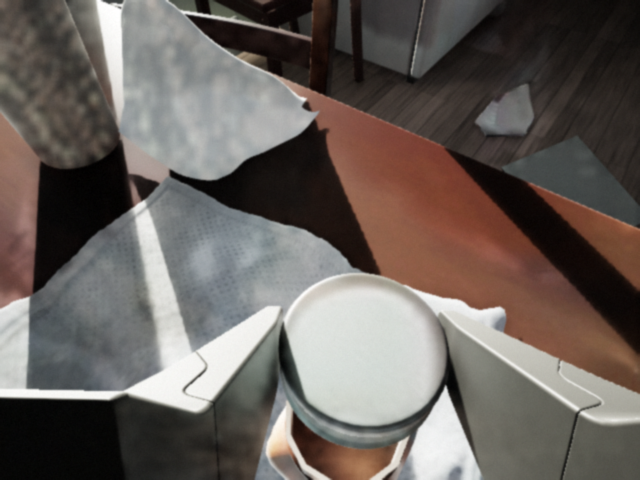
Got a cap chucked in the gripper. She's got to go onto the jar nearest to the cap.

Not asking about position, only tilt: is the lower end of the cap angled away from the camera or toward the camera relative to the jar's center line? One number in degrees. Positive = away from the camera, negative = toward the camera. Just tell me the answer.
-4
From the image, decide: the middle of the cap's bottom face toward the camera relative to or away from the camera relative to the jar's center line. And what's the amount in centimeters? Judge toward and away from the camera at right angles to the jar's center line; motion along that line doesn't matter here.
away, 0.97 cm
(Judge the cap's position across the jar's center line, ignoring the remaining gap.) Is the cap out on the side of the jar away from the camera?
Yes
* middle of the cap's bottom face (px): (359, 363)
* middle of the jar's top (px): (347, 415)
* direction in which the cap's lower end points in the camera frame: [-0.02, 0.65, 0.76]
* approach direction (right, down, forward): [0.01, 0.60, 0.80]
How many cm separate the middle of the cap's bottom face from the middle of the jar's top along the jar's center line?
Hard to tell when looking along the axis: probably 1.30 to 2.70 cm. A side view would help.
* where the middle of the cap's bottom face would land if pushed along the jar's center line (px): (355, 382)
